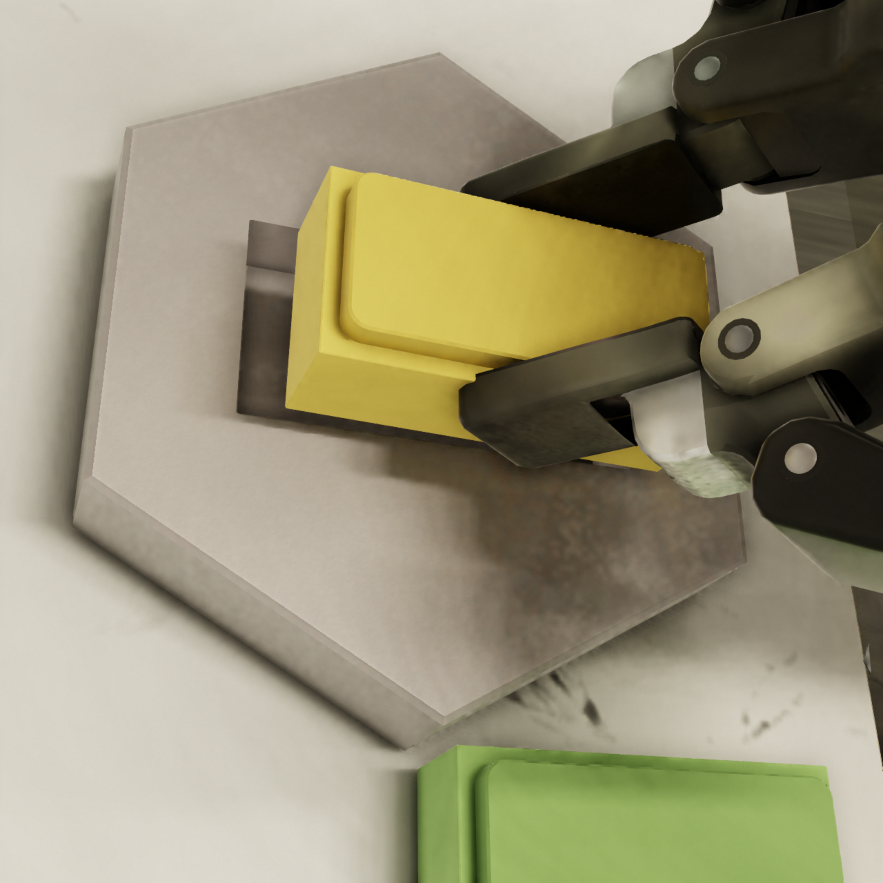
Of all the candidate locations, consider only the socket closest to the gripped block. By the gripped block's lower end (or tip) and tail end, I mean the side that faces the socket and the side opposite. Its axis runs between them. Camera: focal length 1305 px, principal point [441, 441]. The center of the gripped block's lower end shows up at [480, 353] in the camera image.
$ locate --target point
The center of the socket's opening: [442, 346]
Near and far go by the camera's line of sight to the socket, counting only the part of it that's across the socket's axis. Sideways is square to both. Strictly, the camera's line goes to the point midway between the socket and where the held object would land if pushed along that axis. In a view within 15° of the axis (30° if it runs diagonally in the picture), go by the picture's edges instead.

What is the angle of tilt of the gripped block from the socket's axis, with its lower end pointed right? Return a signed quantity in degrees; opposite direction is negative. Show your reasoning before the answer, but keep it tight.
Lower end at [480, 353]
20 mm back along its center line: [529, 295]
If it were straight, that would be at [527, 293]
The difference has a component of 2.8 px right
At about 6.59 px/mm, that's 2.8 / 6.59 = 0.4 mm
Its tail end leans asin(0.4 / 20) = 1° that way, so its lower end points left
=> -1
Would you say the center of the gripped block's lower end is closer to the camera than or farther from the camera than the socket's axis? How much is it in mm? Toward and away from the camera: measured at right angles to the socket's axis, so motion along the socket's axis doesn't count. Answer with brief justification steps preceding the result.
Lower end at [480, 353], socket at [442, 346]
Gap along the axis ≈ 7.0 mm
Pushed straight in, it lands at [466, 372]
Its miss has a component of 7.4 px closer to the camera
Scale that way ≈ 4.87 px/mm
Offset = 7.4 / 4.87 = 1.5 mm
=> 1.5 mm closer
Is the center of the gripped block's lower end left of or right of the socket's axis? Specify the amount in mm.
5.9 mm right
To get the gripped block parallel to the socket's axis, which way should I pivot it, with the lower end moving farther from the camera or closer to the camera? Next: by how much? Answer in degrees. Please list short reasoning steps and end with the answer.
Lower end at [480, 353]
20 mm back along its center line: [529, 295]
If it were straight, that would be at [527, 293]
The difference has a component of 0.2 px closer to the camera
At about 5.19 px/mm, that's 0.2 / 5.19 = 0.0 mm
Its tail end leans asin(0.0 / 20) = 0° that way
=> 0°
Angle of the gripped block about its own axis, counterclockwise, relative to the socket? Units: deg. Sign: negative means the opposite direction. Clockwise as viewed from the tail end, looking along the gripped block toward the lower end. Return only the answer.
-1
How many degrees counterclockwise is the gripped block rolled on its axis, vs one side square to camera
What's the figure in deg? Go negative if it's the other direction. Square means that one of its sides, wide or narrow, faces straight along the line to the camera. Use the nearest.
+34
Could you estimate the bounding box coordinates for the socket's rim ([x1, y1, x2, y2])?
[236, 219, 630, 469]
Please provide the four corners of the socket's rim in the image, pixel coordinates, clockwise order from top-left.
[249, 219], [617, 288], [630, 469], [236, 413]
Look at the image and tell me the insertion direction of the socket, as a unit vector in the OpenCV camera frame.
[-0.33, 0.40, 0.85]
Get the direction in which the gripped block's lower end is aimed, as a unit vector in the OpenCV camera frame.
[-0.35, 0.39, 0.86]
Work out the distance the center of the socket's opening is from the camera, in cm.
22.3 cm
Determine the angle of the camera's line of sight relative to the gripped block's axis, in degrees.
35
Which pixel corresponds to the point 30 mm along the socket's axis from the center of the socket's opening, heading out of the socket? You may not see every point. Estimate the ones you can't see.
[508, 253]
